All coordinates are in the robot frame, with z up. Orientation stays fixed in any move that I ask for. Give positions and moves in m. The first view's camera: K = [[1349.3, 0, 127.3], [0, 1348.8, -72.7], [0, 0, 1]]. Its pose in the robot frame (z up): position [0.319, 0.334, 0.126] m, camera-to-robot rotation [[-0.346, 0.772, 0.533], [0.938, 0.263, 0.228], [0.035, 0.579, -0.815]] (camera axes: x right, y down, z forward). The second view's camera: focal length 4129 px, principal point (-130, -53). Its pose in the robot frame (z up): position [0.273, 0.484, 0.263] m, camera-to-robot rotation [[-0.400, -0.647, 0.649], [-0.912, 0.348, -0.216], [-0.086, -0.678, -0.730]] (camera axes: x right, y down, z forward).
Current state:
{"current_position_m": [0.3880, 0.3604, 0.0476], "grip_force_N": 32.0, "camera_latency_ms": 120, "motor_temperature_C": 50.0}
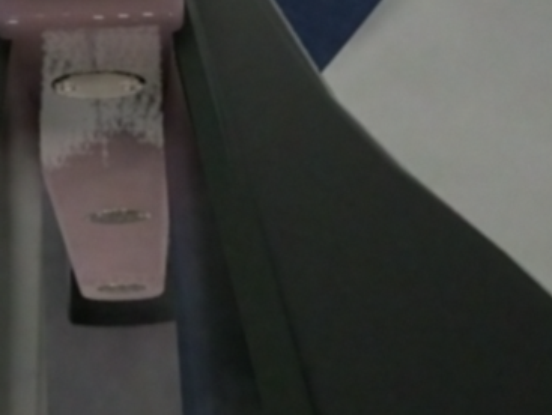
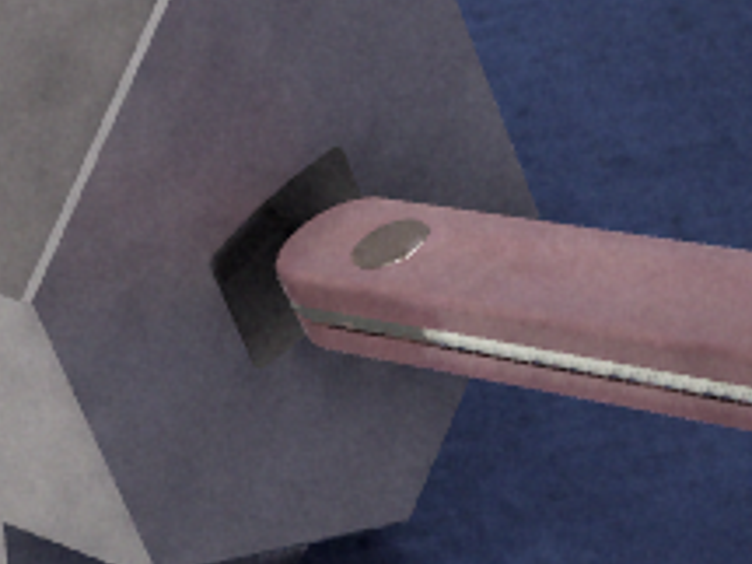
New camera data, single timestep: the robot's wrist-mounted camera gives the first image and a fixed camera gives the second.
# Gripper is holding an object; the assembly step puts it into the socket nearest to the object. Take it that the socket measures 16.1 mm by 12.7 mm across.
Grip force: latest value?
32.0 N
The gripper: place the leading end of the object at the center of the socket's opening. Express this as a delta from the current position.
[0.0011, 0.0006, 0.0002]
